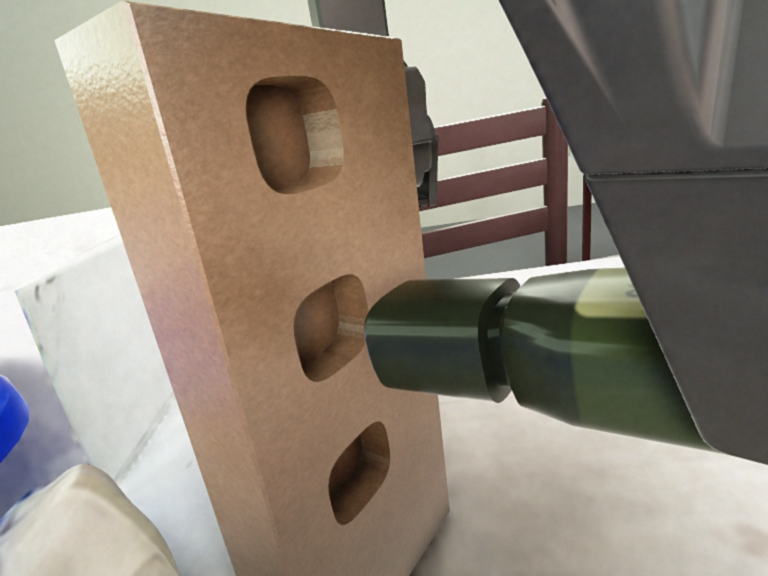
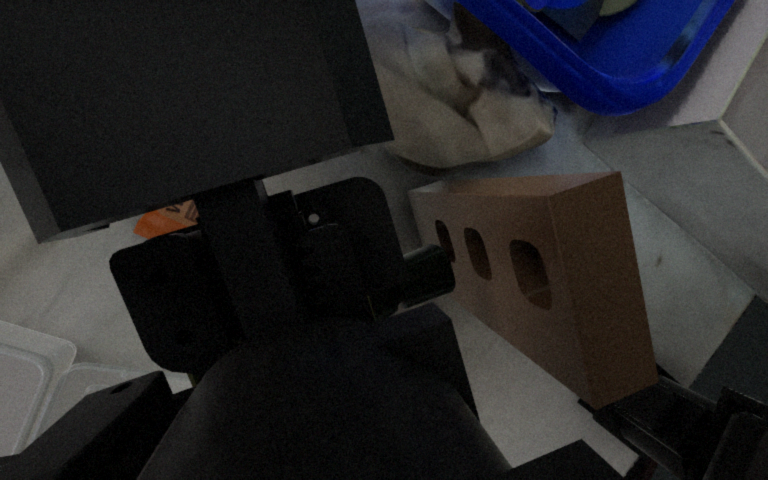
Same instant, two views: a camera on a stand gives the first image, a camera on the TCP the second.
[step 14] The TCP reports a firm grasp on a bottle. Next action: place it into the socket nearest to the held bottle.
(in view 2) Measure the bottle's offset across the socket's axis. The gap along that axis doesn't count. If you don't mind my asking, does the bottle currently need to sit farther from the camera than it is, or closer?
farther
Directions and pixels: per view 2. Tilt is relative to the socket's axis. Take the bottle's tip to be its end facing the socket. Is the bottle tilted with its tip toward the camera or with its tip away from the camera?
It's tilted 7° with its tip away from the camera.
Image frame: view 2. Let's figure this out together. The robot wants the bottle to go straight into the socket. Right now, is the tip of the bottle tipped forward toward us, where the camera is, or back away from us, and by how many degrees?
Back away from us, 7 degrees.
